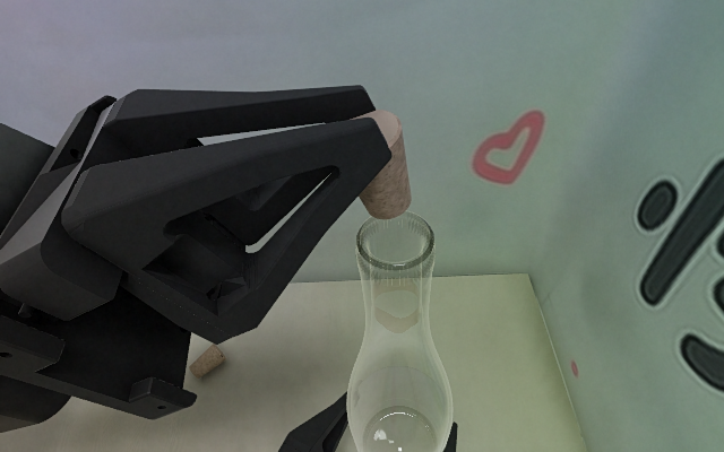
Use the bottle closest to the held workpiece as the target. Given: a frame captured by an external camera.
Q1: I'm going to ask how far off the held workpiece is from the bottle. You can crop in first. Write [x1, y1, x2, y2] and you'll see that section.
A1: [320, 140, 450, 270]
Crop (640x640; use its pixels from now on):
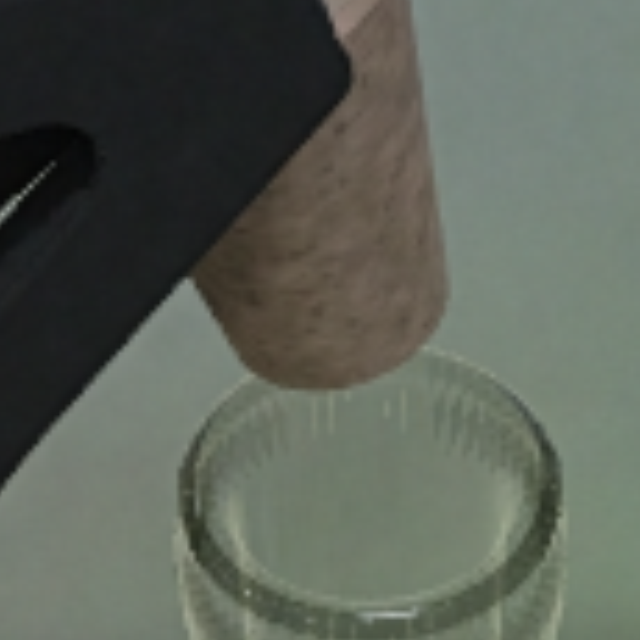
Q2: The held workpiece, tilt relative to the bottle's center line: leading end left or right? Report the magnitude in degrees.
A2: 11 degrees right
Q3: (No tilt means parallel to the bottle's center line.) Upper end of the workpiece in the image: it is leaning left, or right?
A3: left
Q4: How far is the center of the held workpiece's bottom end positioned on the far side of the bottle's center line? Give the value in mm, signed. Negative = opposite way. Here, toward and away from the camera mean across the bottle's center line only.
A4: 11.6
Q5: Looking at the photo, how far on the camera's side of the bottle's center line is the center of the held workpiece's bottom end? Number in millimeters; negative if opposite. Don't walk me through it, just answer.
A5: -11.6
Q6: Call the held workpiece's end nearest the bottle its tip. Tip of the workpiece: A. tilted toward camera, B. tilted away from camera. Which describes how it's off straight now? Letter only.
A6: B
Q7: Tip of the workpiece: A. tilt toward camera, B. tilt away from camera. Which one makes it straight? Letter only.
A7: A
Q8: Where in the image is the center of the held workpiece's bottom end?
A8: (339, 309)
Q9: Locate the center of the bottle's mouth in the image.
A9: (368, 472)
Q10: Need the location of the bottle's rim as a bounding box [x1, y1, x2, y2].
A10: [217, 362, 520, 594]
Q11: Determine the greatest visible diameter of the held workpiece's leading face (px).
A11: 229
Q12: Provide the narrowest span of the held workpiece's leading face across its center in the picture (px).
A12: 167
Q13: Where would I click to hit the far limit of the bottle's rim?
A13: (363, 360)
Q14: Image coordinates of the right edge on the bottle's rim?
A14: (523, 466)
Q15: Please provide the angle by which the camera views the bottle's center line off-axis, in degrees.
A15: 40
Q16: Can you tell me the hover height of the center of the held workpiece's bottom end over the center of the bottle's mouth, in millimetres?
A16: 5.0
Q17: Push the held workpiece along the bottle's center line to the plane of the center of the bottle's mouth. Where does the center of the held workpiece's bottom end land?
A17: (341, 355)
